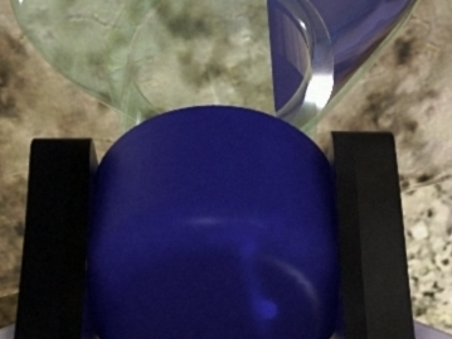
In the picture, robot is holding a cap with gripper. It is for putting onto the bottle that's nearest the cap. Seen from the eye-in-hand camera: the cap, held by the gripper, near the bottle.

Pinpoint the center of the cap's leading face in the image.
[214, 201]
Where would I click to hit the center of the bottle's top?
[217, 126]
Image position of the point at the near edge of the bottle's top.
[219, 35]
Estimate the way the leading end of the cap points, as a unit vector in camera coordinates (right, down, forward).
[0.04, -0.68, 0.73]
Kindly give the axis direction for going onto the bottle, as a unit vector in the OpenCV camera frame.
[0.05, -0.60, 0.80]
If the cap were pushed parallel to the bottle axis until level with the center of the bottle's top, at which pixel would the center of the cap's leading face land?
[214, 172]
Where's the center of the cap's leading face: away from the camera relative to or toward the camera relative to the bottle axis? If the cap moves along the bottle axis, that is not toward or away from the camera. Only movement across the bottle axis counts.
away
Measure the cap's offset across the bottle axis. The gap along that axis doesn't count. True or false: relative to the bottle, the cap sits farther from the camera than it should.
True
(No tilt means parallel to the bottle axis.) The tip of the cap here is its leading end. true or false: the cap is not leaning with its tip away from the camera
true
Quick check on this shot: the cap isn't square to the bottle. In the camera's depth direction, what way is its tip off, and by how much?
Toward the camera, 6°
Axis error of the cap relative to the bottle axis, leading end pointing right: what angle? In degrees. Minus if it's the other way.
0
